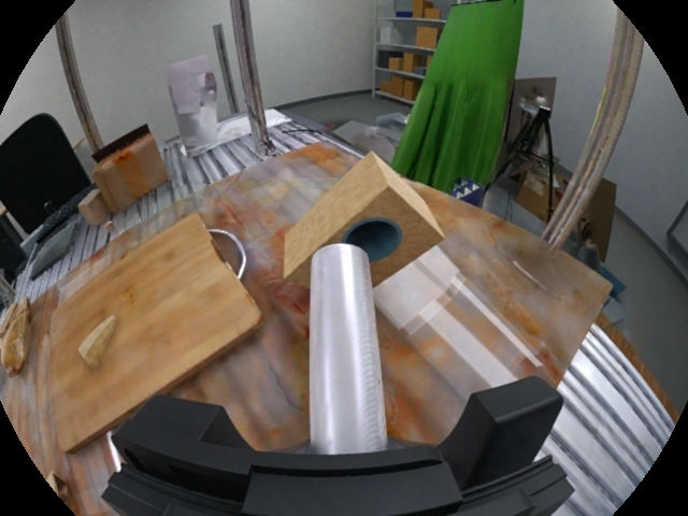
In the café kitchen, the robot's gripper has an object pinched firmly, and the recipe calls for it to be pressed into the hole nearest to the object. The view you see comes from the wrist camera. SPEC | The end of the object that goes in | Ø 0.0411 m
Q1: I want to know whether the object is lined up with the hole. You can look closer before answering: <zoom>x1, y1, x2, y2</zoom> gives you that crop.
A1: <zoom>240, 110, 570, 440</zoom>
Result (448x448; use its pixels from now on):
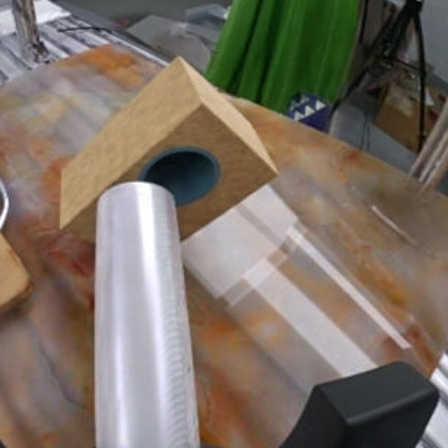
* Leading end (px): [136, 205]
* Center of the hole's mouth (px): [180, 179]
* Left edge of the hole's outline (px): [144, 187]
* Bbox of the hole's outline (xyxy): [143, 151, 215, 203]
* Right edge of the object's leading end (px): [174, 199]
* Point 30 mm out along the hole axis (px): [191, 219]
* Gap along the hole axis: 16 mm
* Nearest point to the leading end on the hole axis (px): [186, 200]
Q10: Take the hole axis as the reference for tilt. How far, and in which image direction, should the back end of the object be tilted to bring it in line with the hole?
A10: 5.7° to the right
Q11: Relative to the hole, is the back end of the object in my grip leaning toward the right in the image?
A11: No
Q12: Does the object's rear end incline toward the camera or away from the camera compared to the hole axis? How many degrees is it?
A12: Away, 5.0°
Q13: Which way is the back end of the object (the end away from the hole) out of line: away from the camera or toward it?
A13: Away from the camera
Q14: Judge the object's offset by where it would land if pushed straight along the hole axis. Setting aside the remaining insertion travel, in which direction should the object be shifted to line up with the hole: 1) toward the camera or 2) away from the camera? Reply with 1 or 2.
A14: 2
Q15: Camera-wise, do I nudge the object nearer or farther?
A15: farther
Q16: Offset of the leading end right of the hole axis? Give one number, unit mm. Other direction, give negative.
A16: -27
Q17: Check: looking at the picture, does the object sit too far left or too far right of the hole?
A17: Too far left
